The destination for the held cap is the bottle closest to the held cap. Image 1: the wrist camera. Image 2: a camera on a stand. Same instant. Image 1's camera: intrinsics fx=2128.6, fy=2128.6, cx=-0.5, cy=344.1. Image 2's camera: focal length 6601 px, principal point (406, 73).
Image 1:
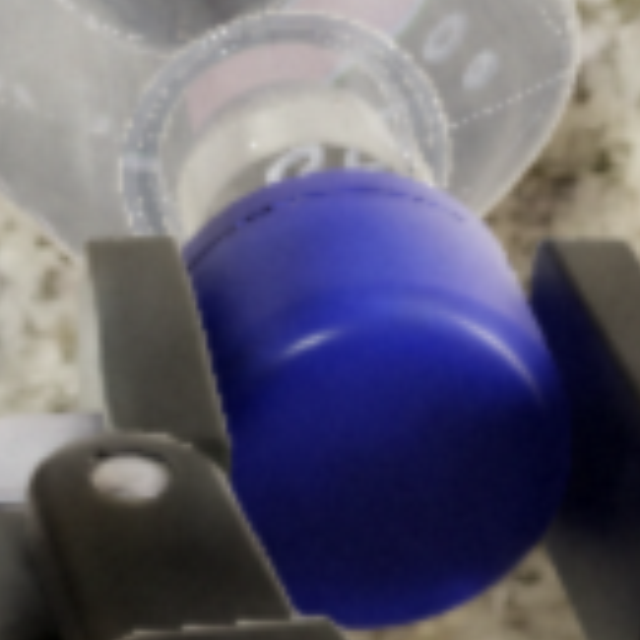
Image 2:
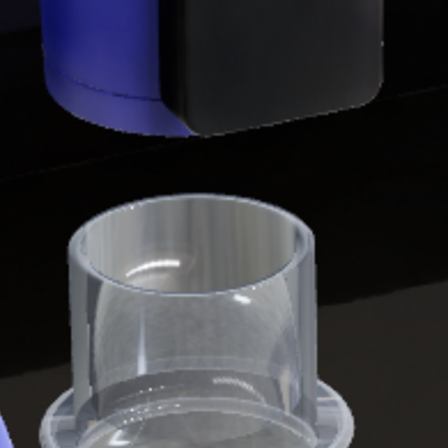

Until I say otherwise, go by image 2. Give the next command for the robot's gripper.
Swing the held cap's back end 2° to the right, pivoting on its leading end. Move the held cap 1.0 mm to the left and 1.5 mm toward the viewer. Then push it straight on.
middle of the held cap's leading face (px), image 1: (332, 336)
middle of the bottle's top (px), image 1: (312, 256)
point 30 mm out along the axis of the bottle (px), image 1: (364, 417)
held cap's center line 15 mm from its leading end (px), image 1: (362, 433)
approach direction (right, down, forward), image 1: [0.00, -0.45, 0.89]
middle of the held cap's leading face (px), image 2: (195, 70)
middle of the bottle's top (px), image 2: (191, 246)
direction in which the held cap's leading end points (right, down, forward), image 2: [0.05, 0.90, 0.43]
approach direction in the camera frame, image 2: [0.01, 0.91, 0.41]
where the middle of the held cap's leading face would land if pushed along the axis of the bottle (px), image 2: (200, 239)
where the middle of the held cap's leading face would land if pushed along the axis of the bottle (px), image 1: (302, 241)
